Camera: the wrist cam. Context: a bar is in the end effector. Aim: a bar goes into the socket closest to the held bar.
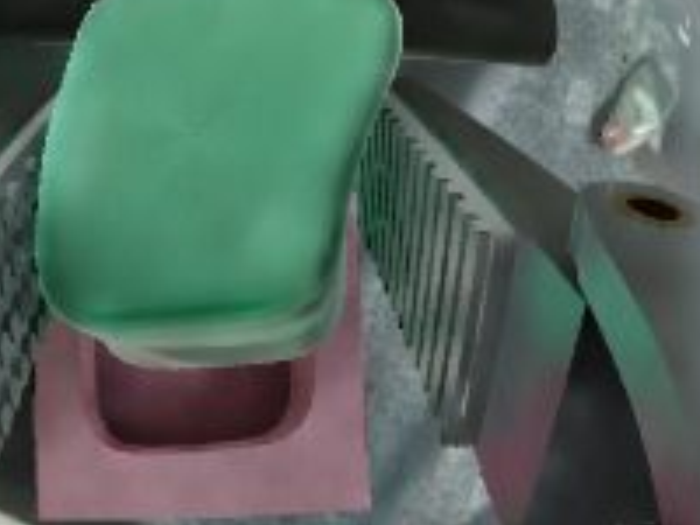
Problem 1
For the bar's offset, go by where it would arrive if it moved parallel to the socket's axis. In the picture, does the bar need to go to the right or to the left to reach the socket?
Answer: It needs to go to the left.

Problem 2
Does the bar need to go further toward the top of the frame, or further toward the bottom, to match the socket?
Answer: Further toward the bottom

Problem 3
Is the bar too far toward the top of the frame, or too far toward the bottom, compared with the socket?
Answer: Too far toward the top

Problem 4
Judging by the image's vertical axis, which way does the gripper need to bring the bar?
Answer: Down

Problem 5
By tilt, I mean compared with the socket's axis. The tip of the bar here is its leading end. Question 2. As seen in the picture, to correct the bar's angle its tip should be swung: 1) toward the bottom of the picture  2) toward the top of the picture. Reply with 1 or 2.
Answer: 1

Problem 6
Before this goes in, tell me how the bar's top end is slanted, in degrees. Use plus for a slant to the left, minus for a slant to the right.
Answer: +5°

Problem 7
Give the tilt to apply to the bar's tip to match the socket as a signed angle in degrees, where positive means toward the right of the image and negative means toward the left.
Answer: -5°
